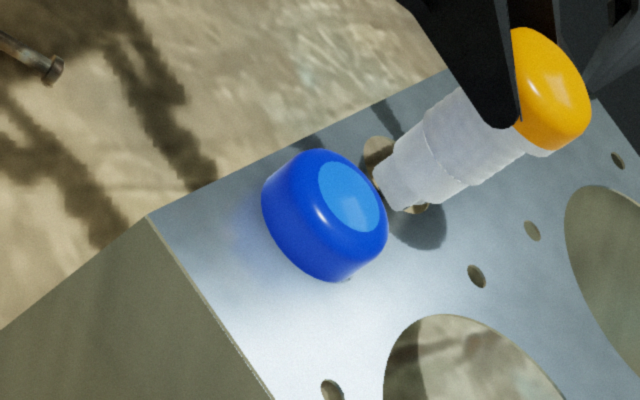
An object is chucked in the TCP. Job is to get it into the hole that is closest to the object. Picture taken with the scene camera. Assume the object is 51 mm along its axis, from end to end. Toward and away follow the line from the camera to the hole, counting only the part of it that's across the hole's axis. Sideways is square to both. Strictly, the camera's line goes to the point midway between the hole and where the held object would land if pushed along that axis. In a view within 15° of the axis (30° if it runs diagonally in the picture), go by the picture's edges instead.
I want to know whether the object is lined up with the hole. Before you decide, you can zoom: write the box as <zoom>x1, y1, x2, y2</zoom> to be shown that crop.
<zoom>310, 50, 560, 300</zoom>
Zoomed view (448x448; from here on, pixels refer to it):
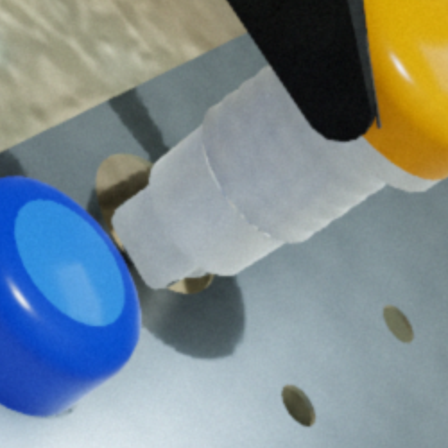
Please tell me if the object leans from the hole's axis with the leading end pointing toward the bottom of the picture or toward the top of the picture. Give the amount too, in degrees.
1° up
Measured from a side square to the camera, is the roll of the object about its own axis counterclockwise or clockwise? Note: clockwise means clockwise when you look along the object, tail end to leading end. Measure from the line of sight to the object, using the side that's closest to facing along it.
clockwise
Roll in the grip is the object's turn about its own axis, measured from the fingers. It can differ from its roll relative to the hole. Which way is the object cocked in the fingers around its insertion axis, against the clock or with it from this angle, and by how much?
With the clock, 12°
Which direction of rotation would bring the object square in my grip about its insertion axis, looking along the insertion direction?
Counterclockwise
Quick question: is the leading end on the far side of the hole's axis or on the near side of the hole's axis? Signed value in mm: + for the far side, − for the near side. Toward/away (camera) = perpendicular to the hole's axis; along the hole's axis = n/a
-5.6
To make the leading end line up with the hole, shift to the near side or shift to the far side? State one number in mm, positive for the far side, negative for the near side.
5.6
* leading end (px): (151, 249)
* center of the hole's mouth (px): (156, 222)
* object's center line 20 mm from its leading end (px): (262, 170)
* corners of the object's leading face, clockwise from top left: (101, 219), (158, 204), (201, 278), (145, 296)
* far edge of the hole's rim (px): (189, 198)
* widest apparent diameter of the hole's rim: 163 px
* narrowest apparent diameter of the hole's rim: 85 px
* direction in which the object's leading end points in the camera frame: [-0.66, 0.49, 0.57]
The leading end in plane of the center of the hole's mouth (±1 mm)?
yes
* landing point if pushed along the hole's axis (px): (149, 251)
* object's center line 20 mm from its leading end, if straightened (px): (261, 168)
